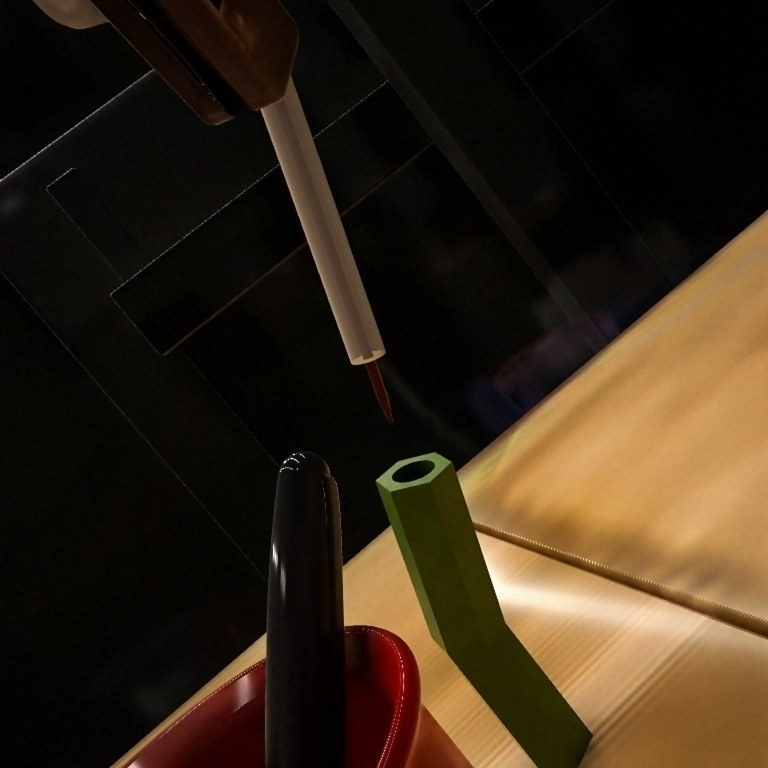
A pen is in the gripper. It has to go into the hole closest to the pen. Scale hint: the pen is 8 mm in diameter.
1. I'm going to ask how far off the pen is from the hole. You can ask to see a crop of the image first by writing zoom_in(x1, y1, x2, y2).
zoom_in(250, 290, 520, 560)
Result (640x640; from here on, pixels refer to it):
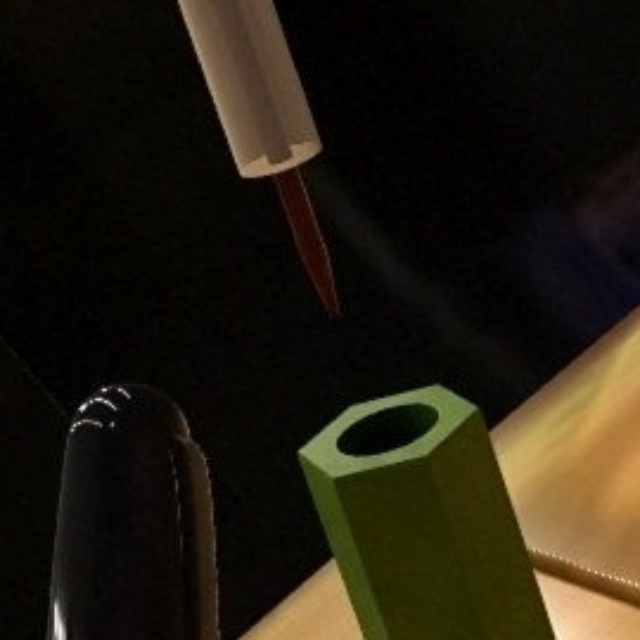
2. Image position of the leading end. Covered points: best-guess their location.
(335, 315)
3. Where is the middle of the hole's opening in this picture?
(387, 429)
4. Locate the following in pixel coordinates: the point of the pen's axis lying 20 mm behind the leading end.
(267, 119)
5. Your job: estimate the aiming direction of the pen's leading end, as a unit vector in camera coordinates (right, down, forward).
[0.31, 0.91, 0.28]
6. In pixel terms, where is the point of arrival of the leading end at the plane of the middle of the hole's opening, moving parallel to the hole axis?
(380, 445)
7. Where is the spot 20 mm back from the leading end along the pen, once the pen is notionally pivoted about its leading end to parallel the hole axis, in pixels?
(267, 120)
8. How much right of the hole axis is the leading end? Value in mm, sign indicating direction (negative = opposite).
-1.1
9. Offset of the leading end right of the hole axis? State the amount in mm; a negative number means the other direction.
-1.1
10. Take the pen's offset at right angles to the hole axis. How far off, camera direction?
3.2 mm too close to the camera.
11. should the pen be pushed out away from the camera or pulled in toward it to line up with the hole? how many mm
pushed out away from the camera, 3.2 mm
